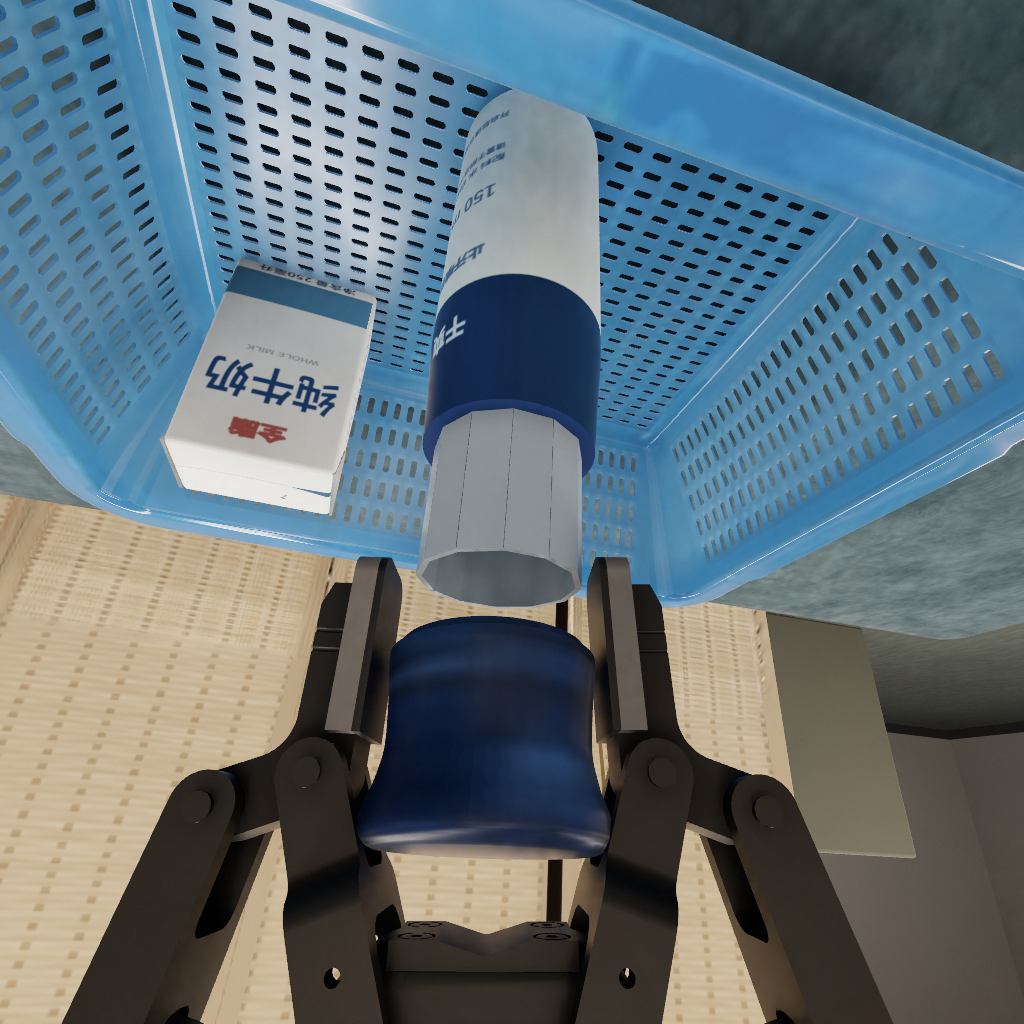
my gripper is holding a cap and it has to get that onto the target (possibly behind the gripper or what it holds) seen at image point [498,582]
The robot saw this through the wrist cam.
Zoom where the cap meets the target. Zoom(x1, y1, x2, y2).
zoom(240, 440, 780, 980)
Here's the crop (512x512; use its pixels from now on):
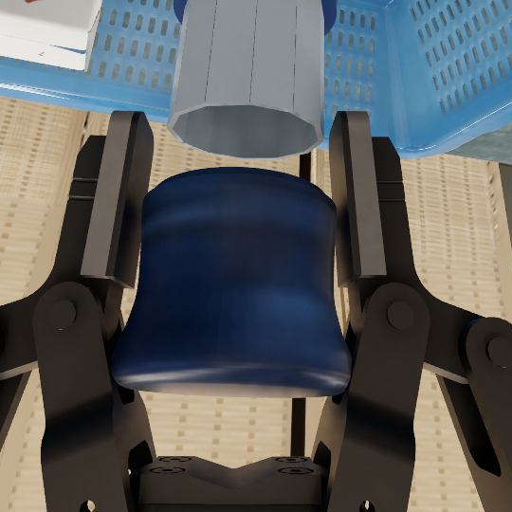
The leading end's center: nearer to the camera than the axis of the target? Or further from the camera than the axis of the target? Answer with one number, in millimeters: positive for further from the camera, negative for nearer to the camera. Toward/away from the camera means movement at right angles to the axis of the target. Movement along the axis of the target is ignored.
2.7
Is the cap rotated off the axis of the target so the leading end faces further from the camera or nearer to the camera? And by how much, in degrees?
6 deg further
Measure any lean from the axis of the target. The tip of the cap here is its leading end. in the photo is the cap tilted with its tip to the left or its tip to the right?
left
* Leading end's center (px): [240, 202]
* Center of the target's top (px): [245, 134]
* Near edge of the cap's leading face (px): [242, 166]
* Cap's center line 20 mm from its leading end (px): [236, 291]
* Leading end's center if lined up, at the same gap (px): [240, 199]
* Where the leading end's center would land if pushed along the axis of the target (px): [245, 138]
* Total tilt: 6 deg
